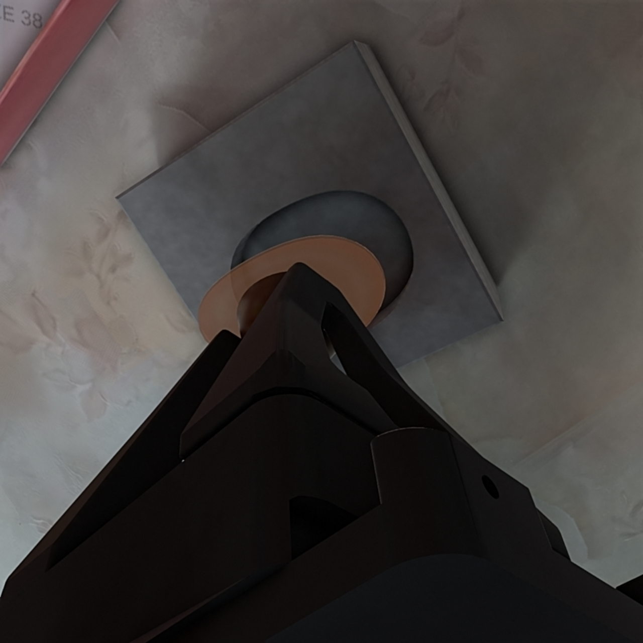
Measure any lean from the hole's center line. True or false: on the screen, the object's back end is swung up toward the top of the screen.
False
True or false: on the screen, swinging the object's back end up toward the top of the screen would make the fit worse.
False
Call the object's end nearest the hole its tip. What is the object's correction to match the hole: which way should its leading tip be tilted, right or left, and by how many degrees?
Right, 17.0 degrees
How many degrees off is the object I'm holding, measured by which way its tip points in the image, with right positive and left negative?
-17.0°
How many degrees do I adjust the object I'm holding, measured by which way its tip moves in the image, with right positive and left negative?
17.0°
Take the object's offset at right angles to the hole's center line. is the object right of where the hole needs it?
no
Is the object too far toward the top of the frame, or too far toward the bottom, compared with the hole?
Too far toward the bottom
